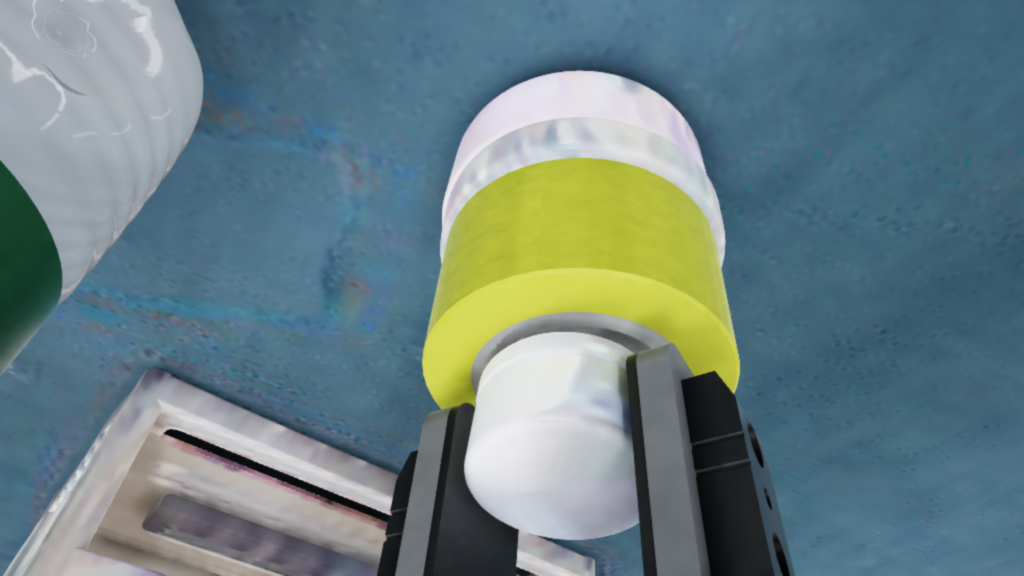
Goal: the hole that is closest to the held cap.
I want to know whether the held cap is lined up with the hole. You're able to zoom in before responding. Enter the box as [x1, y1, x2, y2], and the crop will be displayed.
[440, 216, 800, 576]
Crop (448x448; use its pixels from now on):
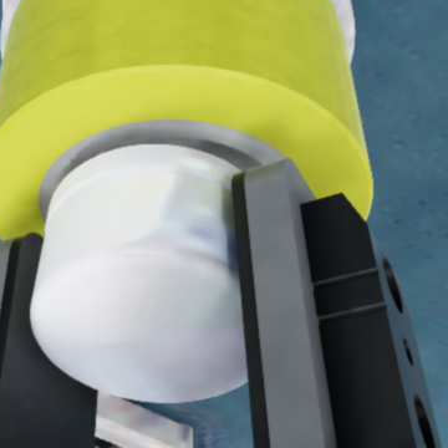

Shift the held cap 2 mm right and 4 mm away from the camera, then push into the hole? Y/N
No. Tilt the held cap's rear end 6 degrees away from the camera, pivoting on its leading end. Then make that move, and push it straight in.

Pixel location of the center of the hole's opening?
(171, 208)

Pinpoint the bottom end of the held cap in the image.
(158, 220)

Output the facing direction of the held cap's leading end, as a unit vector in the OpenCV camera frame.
[0.10, -0.64, 0.76]

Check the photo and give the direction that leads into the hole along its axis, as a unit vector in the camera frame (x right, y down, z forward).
[0.07, -0.71, 0.70]

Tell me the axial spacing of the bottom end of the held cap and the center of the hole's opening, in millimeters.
5 mm

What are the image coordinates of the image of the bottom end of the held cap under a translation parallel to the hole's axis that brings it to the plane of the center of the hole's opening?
(159, 189)

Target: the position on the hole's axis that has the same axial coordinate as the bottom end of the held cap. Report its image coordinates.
(170, 239)
